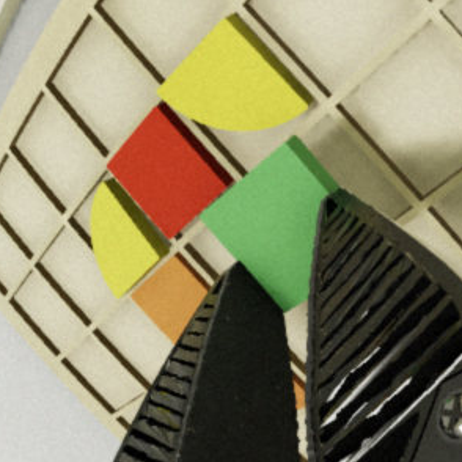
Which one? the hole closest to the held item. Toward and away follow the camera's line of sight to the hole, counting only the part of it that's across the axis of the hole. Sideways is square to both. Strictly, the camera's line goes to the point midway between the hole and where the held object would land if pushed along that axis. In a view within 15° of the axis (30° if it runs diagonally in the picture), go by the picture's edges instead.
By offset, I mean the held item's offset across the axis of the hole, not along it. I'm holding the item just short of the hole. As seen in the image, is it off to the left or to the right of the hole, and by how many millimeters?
To the left, 1.9 mm
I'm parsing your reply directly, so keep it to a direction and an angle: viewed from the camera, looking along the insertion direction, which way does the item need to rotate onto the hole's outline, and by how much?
counterclockwise 2°
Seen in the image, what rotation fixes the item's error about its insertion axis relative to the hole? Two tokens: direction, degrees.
anticlockwise 2
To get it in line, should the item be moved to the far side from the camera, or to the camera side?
To the far side from the camera, 2.4 mm.
